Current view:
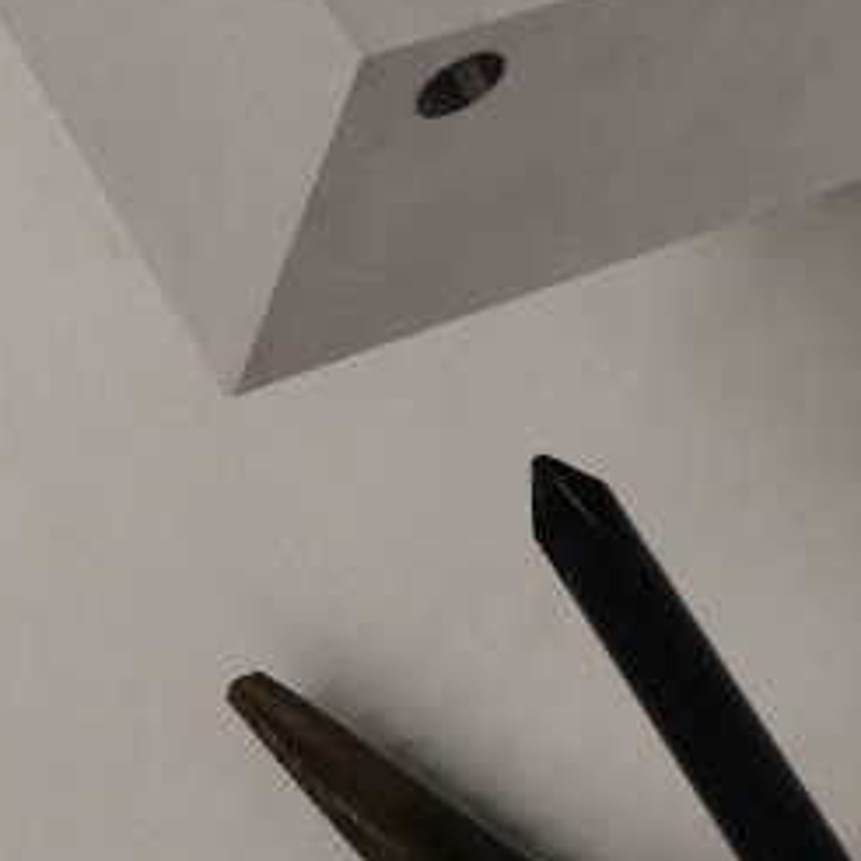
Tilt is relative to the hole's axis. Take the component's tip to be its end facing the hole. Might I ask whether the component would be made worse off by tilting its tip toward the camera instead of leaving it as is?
No
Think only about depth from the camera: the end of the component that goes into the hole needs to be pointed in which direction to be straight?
Toward the camera
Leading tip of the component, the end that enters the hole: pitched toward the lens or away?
Away
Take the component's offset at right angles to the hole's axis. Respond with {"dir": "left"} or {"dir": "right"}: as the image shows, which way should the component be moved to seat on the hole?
{"dir": "right"}
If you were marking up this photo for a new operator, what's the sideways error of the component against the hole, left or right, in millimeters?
Left, 6.8 mm
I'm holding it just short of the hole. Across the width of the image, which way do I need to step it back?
To the right.
